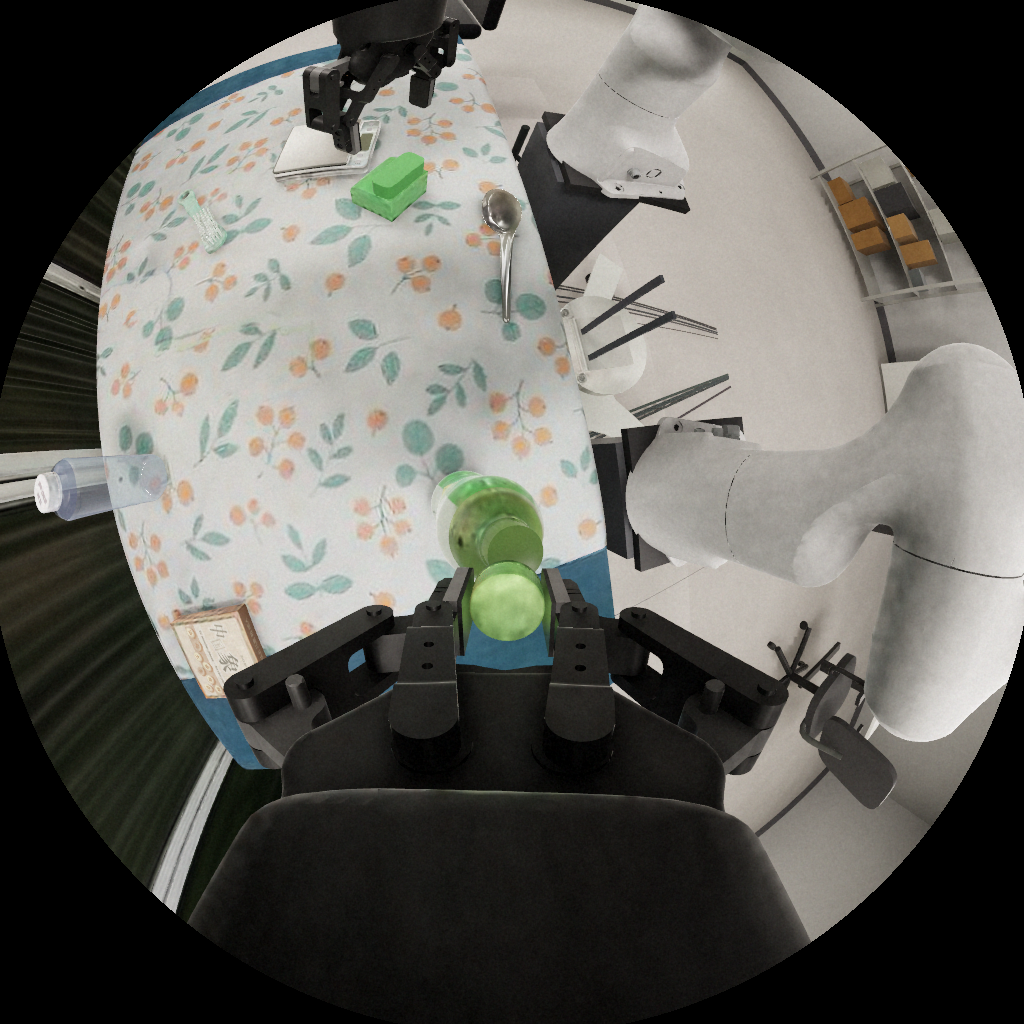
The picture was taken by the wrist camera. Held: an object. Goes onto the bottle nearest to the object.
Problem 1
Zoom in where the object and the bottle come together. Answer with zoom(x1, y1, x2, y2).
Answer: zoom(430, 480, 620, 670)
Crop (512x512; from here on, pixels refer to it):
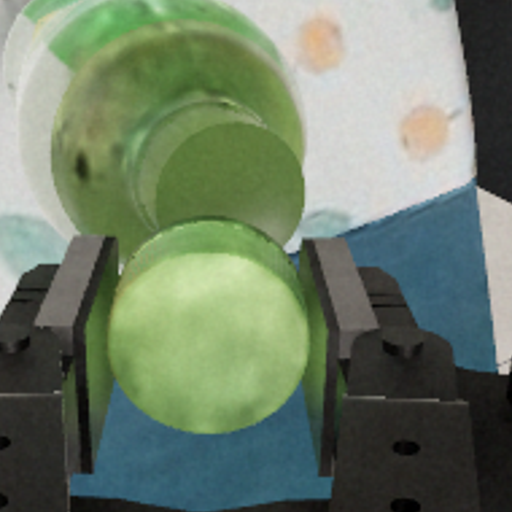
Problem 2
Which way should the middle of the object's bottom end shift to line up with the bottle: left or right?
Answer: right
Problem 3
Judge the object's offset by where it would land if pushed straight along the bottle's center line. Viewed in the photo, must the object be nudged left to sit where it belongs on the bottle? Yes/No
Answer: No
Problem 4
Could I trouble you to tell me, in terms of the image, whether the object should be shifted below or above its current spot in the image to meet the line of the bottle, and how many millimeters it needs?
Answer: Above, 16.3 mm
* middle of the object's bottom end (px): (209, 305)
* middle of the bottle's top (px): (231, 199)
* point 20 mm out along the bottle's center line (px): (267, 235)
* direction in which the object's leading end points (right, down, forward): [0.01, -0.15, 0.99]
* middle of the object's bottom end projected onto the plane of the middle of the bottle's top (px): (203, 296)
